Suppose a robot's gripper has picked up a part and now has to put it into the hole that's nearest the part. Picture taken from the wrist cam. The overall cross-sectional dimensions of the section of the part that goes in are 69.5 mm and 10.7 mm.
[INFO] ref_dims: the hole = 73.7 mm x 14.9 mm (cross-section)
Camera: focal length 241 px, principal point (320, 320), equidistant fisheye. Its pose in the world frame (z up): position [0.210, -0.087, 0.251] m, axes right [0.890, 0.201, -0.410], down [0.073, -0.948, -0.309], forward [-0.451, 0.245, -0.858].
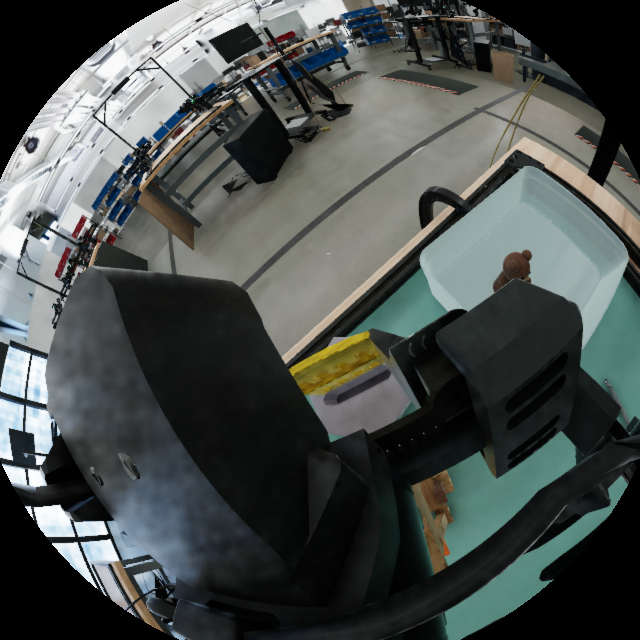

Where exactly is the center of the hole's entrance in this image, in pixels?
(356, 386)
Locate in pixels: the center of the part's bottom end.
(353, 376)
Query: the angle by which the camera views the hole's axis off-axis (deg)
16.0
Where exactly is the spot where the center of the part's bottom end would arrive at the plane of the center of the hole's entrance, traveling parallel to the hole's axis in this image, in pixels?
(358, 378)
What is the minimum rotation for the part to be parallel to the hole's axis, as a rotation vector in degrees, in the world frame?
[0, -1, 0]
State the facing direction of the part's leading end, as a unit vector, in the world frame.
[-0.02, 0.00, -1.00]
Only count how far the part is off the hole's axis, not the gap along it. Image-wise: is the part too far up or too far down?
Too far up
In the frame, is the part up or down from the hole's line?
It's up from the line in the frame.
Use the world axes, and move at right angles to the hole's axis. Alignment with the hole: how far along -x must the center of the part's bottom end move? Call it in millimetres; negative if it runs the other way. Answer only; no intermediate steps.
0.3
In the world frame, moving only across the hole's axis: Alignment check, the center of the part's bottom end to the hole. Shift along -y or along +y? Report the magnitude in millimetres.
8.3 mm -y
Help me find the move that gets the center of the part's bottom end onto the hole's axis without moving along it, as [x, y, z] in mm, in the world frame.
[-0.3, -8.3, 0.0]
